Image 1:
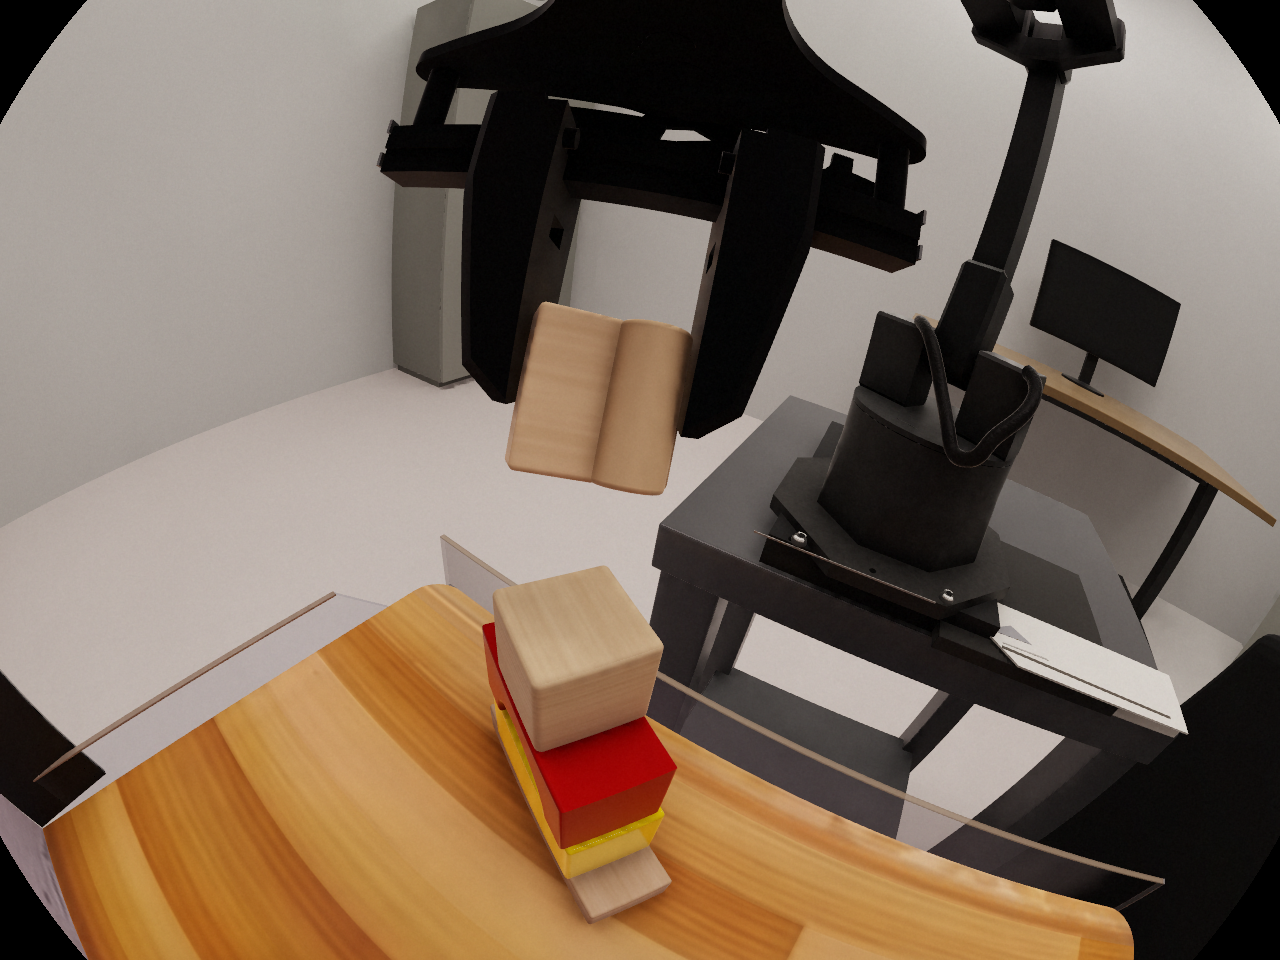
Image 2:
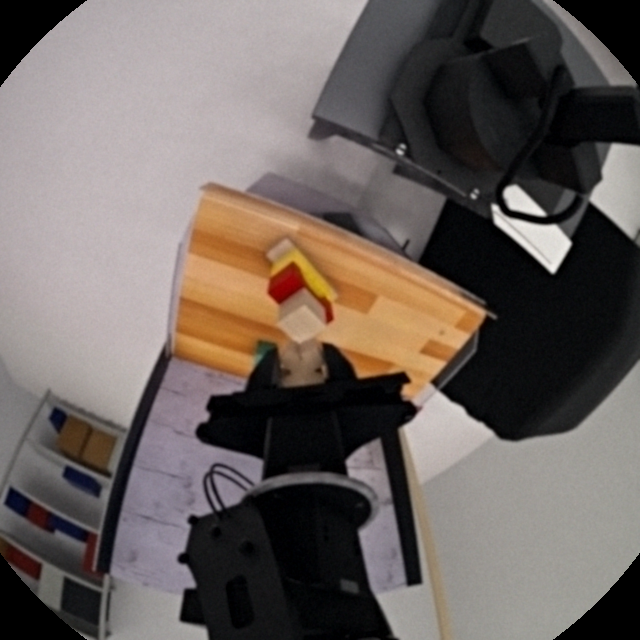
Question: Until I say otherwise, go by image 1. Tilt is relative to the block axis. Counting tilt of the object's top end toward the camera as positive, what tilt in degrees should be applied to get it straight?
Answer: 25.2°
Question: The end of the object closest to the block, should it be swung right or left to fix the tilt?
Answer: It should be swung right.
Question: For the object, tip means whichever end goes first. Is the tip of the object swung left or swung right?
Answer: It's swung left.
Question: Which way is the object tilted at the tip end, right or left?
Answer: Left
